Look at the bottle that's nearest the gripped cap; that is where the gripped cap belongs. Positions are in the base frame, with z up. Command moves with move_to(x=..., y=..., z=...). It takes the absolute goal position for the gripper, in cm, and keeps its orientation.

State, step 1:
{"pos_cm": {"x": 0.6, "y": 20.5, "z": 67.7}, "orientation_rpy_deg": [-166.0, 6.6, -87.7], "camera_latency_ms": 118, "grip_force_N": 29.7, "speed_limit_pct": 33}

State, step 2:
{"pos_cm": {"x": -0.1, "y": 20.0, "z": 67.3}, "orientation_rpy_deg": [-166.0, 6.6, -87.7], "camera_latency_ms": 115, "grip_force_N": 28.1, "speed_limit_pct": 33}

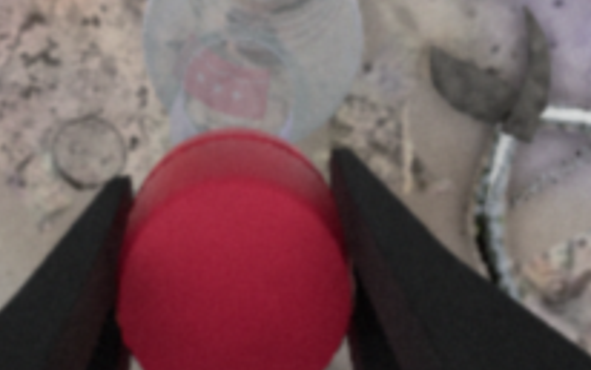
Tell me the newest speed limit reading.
33%

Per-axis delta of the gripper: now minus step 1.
{"x": -0.7, "y": -0.5, "z": -0.4}

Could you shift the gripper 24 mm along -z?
move_to(x=-0.1, y=20.0, z=64.9)
